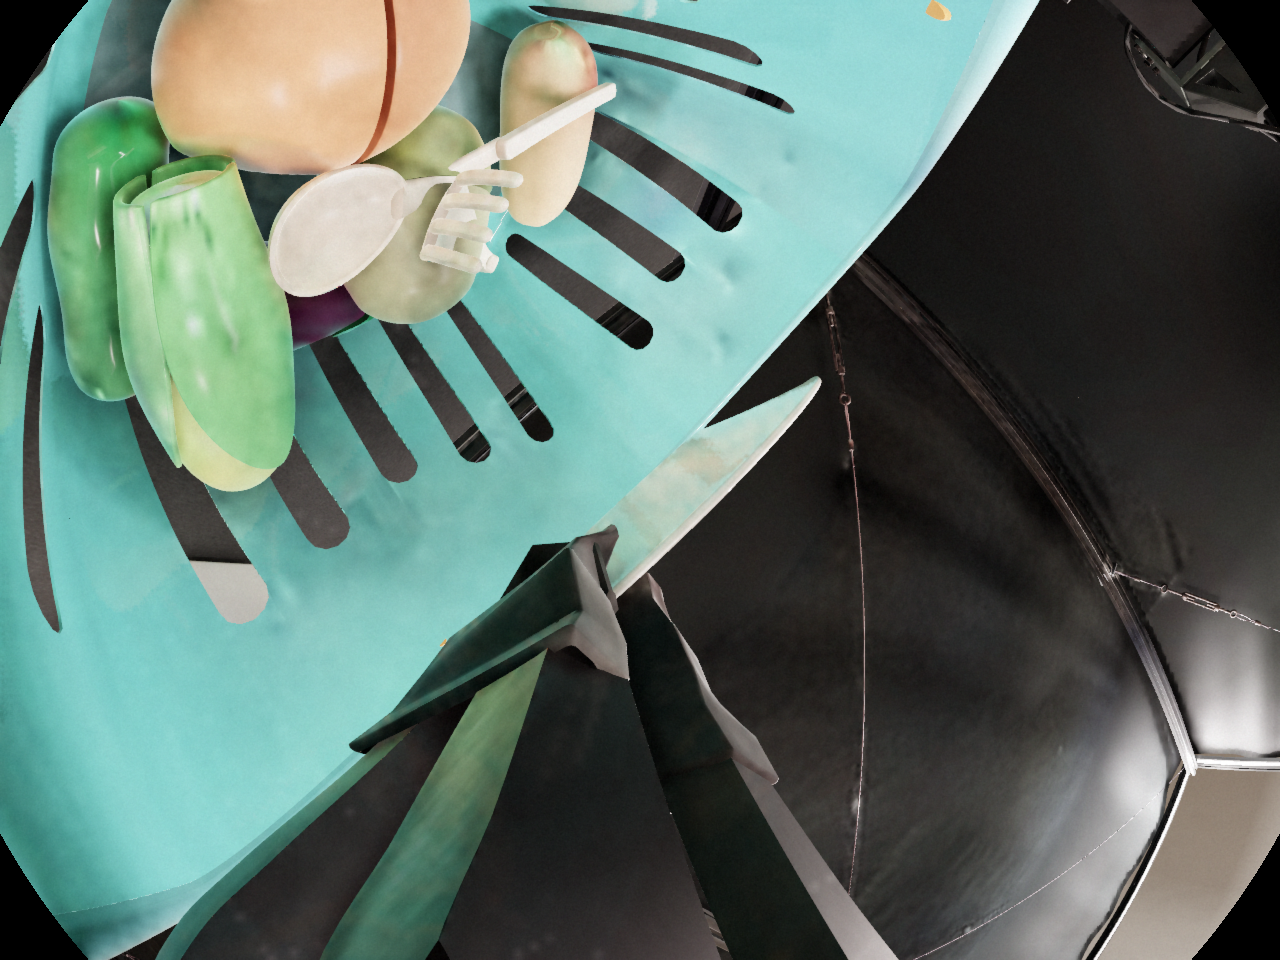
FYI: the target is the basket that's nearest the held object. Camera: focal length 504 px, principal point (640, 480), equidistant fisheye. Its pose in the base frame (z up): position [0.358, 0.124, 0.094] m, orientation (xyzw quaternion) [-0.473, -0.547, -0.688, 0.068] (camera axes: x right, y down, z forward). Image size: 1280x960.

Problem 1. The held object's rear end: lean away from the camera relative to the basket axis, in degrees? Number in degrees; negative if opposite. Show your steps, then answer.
Leading end at (619, 507)
10 mm back along its center line: (651, 540)
If it were straight, that would be at (652, 539)
The difference has a component of 0.0 px toward the camera
At about 0.49 px/mm, that's 0.0 / 0.49 = 0.0 mm
Its rear end leans asin(0.0 / 10) = 0° that way
=> 0

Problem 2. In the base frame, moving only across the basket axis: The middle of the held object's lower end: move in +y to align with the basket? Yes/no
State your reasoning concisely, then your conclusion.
Move down in the image ≈ -19.5 mm, along [0.83, -0.56, 0.00]
Move away from the camera ≈ -7.6 mm, along [0.56, 0.83, 0.00]
y: -19.5 × -0.56 + -7.6 × 0.83 = 4.6 mm
=> Yes

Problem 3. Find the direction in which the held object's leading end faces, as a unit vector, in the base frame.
[-0.05, 0.03, -1.00]

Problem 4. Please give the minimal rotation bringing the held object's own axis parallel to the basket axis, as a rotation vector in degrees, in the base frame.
[-2, -3, 0]

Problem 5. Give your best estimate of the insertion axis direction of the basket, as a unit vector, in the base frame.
[0.00, 0.00, -1.00]

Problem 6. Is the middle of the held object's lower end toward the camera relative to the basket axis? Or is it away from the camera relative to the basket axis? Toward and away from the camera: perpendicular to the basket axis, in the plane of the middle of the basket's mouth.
Away

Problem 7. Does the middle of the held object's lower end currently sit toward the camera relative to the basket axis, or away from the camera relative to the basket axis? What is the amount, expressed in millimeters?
7.6 mm away

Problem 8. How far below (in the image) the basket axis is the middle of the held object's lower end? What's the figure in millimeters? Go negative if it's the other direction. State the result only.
19.5

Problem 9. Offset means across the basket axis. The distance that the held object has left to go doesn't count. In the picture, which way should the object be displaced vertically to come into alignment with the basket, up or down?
Up

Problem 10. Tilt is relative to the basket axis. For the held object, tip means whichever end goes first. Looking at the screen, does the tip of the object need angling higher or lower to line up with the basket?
Lower

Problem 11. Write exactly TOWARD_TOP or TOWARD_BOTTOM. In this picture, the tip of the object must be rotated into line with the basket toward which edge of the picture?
TOWARD_BOTTOM

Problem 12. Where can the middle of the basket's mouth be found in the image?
(657, 415)

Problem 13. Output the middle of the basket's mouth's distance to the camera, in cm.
10.2 cm

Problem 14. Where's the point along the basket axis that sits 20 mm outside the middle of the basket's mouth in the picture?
(729, 483)

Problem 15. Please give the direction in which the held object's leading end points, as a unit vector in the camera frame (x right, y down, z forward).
[-0.68, -0.73, 0.04]

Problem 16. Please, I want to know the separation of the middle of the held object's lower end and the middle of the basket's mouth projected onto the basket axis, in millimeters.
6.9

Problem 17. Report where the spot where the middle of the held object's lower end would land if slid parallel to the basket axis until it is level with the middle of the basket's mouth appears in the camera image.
(596, 485)

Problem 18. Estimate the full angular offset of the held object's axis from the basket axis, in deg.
3
